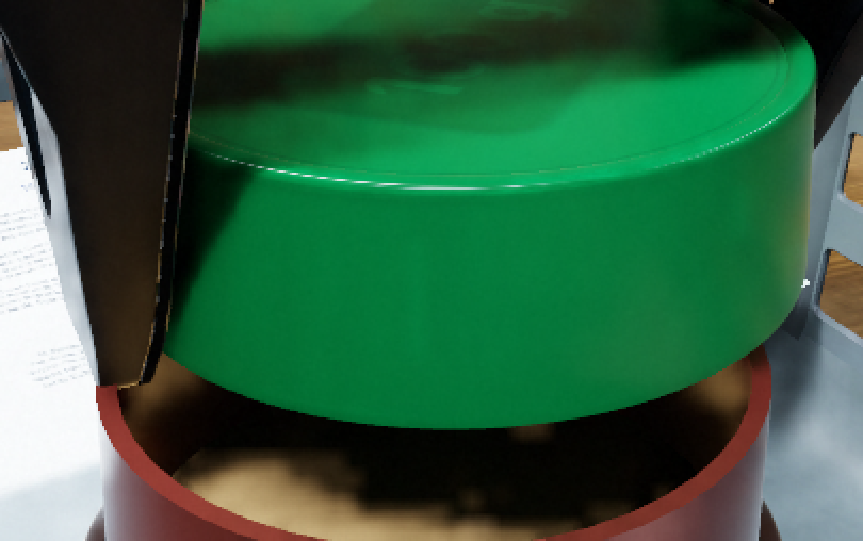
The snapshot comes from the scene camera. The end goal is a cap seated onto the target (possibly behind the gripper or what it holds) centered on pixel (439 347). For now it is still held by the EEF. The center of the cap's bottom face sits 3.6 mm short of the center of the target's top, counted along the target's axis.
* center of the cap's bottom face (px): [465, 232]
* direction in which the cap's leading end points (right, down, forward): [-0.01, 0.95, 0.32]
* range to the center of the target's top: 12.8 cm
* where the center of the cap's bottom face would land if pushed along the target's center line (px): [464, 265]
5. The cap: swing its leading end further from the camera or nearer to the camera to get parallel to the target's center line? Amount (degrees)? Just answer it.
nearer, 1.4 degrees
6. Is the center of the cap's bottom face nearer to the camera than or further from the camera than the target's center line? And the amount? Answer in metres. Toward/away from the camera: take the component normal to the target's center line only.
further, 0.0161 m
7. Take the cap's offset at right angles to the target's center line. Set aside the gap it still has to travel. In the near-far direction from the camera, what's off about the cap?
It's too far from the camera.
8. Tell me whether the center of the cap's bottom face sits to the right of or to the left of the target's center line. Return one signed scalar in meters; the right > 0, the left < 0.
0.0023
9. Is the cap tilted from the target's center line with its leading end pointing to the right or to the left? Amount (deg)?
right, 1.3 degrees
